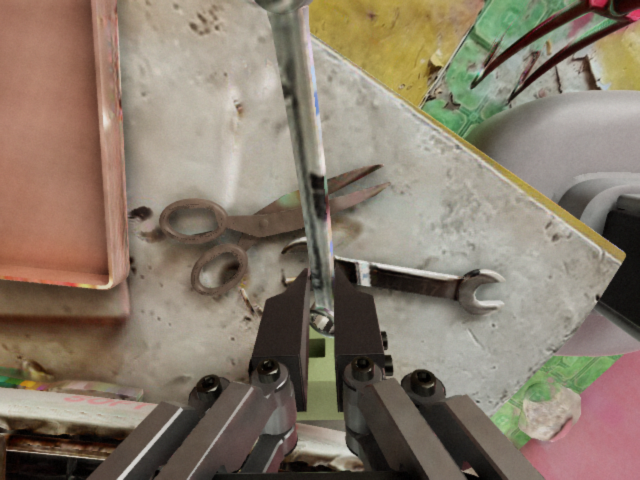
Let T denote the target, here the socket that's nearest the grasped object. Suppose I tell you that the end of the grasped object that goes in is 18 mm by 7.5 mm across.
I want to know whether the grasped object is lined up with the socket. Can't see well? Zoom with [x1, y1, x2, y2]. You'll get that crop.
[230, 240, 420, 430]
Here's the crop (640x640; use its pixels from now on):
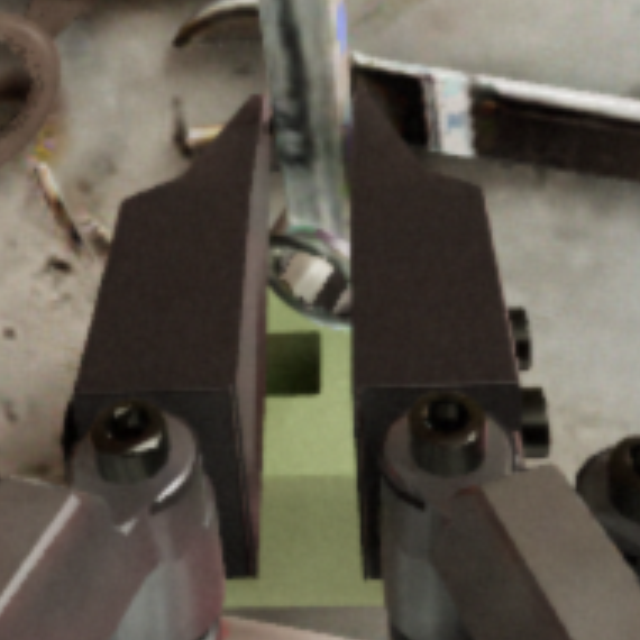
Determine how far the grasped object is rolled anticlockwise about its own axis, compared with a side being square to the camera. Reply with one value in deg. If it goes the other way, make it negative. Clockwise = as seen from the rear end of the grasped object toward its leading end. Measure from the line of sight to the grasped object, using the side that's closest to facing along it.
-33
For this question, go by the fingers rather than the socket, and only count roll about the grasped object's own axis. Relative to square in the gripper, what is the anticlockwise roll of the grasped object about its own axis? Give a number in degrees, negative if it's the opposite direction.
-27
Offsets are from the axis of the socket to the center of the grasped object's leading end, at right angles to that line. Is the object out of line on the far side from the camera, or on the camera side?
On the camera side, 6.1 mm.
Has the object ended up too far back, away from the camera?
No
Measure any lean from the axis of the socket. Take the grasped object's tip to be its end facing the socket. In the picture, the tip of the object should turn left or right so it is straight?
left
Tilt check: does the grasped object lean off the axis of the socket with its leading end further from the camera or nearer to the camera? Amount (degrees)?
nearer, 1°
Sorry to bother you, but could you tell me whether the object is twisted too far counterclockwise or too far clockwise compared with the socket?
Clockwise
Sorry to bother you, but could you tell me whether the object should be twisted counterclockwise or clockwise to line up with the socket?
Counterclockwise
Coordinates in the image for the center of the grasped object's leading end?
(333, 305)
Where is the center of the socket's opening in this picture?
(249, 364)
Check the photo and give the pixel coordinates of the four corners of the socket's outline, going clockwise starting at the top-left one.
(182, 335), (321, 330), (321, 395), (175, 399)
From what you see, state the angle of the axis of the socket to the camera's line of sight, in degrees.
34°
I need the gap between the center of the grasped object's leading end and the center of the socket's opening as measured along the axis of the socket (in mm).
19.9 mm
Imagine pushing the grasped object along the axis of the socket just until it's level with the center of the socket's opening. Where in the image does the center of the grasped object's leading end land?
(340, 387)
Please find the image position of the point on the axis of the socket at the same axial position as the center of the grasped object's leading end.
(235, 282)
